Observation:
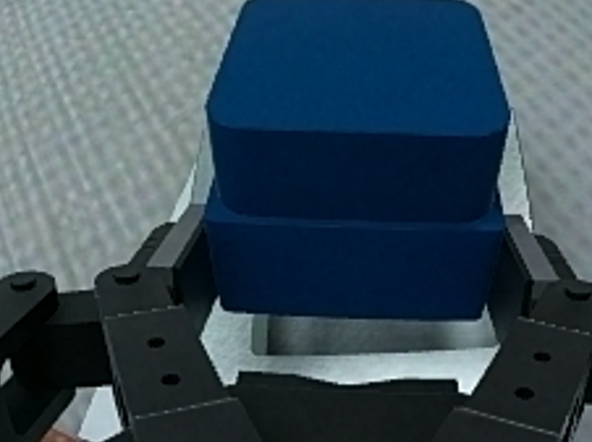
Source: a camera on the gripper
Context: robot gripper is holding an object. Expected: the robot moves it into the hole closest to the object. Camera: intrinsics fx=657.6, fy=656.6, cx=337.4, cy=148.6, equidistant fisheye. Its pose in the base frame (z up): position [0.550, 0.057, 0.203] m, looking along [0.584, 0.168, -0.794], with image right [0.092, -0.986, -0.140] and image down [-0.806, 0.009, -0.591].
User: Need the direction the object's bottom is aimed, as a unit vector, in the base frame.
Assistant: [-0.27, 0.12, -0.96]
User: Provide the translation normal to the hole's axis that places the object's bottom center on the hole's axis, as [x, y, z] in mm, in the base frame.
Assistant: [1.9, -3.7, 0.0]
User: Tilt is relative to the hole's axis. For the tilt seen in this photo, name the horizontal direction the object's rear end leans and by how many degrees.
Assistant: Right, 11°
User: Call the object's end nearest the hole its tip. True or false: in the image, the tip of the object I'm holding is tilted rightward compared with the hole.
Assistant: False
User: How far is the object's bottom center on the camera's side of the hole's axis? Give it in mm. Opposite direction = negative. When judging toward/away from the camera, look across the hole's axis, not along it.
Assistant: 0.9
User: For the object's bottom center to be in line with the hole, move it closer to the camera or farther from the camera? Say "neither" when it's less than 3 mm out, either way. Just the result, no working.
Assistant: neither
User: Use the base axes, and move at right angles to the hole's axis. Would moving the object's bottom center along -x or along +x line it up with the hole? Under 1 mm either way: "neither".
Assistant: +x
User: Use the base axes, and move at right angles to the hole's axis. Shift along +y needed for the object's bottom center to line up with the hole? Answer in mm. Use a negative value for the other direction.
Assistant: -3.7
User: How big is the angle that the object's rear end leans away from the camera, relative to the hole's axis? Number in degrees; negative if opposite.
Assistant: 13
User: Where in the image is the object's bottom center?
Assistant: [354, 224]
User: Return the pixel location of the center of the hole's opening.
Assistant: [373, 242]
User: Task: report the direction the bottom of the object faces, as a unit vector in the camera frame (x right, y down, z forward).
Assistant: [-0.01, 0.78, 0.62]
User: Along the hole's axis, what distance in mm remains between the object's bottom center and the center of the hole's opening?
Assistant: 13.7 mm
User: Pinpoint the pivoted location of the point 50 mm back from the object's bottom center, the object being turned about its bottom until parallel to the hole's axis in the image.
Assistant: [326, 105]
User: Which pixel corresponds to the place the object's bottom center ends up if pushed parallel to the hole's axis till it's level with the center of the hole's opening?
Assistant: [360, 248]
